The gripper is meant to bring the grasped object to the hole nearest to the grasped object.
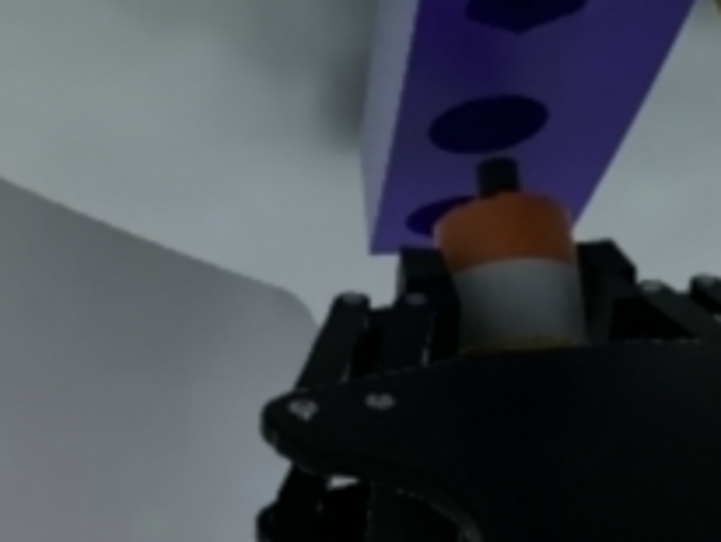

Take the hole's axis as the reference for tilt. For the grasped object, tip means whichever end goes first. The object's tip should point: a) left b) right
a

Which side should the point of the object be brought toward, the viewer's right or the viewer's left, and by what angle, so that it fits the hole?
The viewer's left, 3°

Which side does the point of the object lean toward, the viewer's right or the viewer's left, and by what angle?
The viewer's right, 3°
